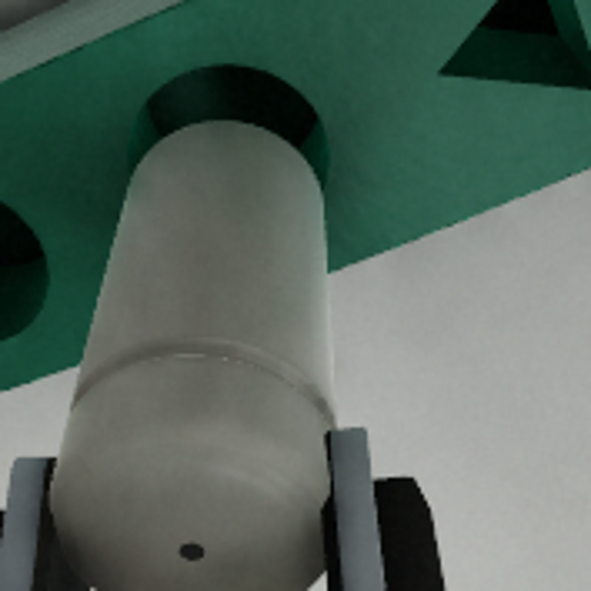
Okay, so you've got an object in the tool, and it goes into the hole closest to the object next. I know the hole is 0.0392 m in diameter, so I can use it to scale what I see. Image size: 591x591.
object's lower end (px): (225, 203)
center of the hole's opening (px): (227, 160)
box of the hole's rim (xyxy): [126, 64, 329, 248]
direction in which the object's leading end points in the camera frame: [-0.03, -0.38, 0.92]
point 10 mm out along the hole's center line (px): (226, 183)
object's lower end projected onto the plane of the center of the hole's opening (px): (226, 188)
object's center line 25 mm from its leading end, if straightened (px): (220, 272)
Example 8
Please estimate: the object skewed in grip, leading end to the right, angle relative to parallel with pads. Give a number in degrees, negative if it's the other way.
+1
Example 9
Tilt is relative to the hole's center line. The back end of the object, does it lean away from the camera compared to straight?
Yes
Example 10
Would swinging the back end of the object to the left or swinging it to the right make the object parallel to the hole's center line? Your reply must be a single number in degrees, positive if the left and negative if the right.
-1
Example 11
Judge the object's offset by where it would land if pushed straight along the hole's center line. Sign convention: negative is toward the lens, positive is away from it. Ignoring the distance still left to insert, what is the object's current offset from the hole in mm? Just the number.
6
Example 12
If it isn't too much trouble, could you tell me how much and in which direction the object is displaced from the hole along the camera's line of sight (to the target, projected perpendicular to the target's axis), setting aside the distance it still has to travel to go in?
6 mm away from the camera
